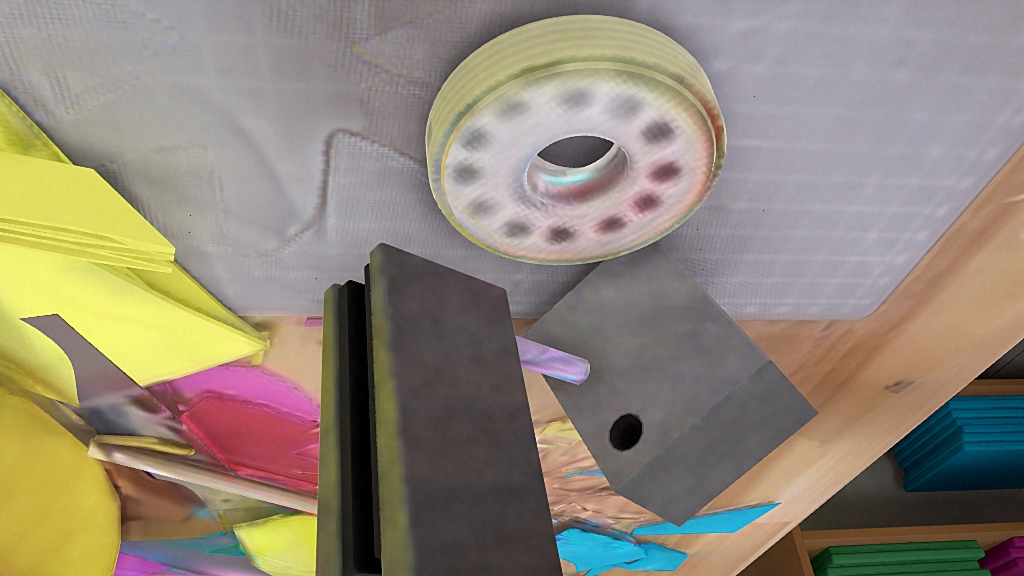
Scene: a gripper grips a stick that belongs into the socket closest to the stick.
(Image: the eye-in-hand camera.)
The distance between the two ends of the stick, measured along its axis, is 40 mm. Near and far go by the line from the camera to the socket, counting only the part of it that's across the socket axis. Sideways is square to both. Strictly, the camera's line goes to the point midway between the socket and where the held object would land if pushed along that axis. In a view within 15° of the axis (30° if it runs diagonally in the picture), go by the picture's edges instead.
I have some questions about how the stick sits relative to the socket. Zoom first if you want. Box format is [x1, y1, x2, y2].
[480, 280, 690, 490]
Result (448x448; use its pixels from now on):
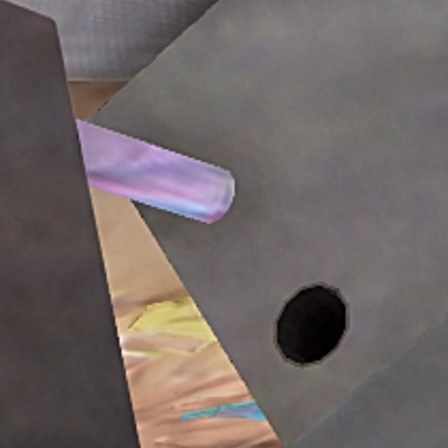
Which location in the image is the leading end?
(215, 196)
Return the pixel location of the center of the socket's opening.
(310, 324)
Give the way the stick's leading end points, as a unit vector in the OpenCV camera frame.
[0.73, 0.29, 0.62]
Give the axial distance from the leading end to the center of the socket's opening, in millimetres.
11.1
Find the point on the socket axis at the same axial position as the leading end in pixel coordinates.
(258, 289)
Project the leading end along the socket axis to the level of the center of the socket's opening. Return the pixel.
(267, 233)
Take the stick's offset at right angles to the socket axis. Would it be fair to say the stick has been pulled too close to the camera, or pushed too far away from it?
pushed
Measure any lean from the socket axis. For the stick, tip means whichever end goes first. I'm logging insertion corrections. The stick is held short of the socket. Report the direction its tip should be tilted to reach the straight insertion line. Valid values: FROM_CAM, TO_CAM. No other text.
FROM_CAM
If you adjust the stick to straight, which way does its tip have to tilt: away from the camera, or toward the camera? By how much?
Away from the camera, 5.3 degrees
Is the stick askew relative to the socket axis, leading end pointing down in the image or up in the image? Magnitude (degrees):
12.2° up
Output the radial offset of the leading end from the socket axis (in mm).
12.3
